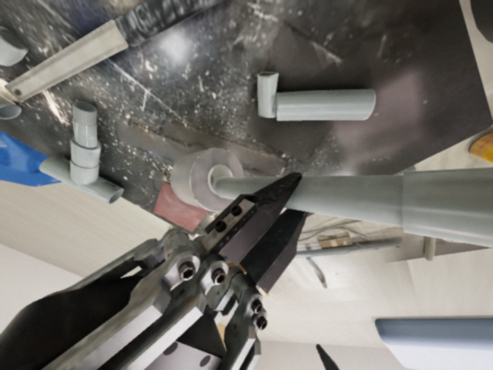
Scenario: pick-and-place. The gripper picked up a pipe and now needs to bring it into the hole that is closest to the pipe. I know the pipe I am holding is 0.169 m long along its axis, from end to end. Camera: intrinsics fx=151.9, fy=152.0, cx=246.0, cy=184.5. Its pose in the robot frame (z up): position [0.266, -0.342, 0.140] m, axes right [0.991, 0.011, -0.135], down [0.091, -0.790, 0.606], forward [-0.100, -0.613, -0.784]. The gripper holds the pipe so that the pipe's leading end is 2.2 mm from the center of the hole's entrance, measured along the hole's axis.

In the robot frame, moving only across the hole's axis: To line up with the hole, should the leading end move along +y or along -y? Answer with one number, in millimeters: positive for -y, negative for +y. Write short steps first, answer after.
Move down in the image ≈ -7.2 mm, along [0.03, -0.79, 0.61]
Move farther from the camera ≈ -1.4 mm, along [0.66, -0.45, -0.61]
y: -7.2 × -0.79 + -1.4 × -0.45 = 6.3 mm
=> -6.3
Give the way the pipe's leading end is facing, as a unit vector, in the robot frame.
[-0.75, -0.44, -0.50]
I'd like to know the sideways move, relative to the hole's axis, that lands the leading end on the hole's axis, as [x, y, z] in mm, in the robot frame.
[-1.1, 6.3, -3.6]
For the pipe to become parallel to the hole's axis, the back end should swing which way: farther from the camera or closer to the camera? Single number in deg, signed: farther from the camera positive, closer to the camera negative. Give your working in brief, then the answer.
If it were straight, the pipe would be seen about 35° from end-on
It's seen about 34° from end-on
Its back end leans 35 - 34 = 1° closer to the camera, so its leading end points farther from the camera
=> 1
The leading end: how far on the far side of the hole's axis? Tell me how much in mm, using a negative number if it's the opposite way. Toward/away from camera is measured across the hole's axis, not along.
1.4
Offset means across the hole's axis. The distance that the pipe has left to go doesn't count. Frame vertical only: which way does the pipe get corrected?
Toward the top
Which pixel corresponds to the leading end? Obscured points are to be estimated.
(223, 187)
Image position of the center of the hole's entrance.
(221, 180)
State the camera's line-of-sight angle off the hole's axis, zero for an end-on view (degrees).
34°
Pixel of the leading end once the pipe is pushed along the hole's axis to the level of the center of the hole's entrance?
(221, 187)
